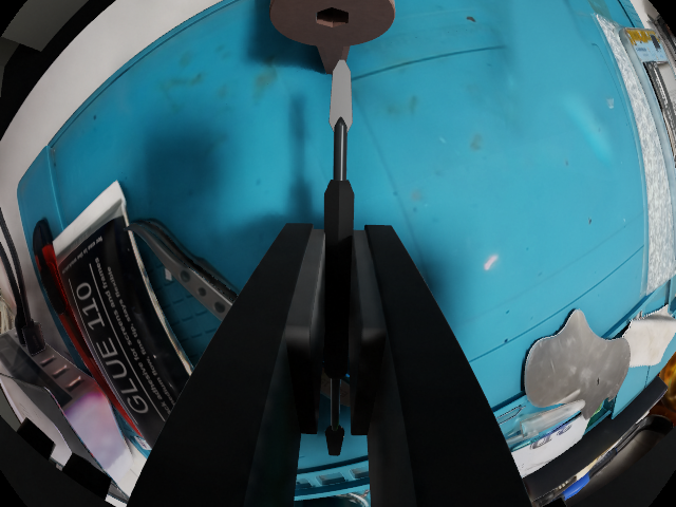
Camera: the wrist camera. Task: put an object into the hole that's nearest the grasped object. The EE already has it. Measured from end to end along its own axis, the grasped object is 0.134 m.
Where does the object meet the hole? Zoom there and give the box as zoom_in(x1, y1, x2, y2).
zoom_in(220, 0, 450, 230)
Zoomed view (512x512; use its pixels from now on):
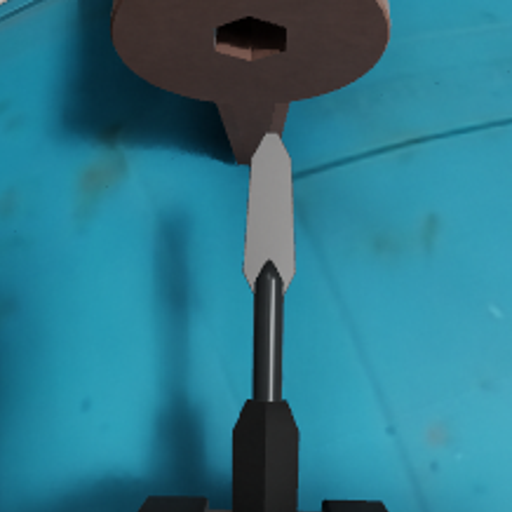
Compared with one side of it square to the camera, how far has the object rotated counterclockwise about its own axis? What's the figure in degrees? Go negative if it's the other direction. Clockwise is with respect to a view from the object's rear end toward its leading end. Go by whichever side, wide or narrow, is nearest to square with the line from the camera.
1
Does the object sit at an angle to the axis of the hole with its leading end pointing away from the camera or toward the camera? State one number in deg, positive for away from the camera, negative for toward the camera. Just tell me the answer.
-8
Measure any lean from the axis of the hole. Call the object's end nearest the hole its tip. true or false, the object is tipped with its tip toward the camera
true
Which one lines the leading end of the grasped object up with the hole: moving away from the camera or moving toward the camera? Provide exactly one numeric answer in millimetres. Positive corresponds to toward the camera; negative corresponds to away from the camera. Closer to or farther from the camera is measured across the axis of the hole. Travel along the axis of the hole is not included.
0.4
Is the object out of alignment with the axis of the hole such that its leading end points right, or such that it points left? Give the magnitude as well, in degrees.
Right, 1°
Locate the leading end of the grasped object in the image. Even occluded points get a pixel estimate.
(271, 133)
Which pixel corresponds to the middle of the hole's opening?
(250, 39)
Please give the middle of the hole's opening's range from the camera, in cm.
7.3 cm
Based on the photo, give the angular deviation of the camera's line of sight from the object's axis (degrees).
69°
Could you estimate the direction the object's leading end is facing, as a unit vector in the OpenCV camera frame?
[0.02, -0.95, -0.32]
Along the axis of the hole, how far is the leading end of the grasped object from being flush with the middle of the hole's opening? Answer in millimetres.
12.6 mm
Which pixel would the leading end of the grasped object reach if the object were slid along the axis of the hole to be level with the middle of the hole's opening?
(272, 41)
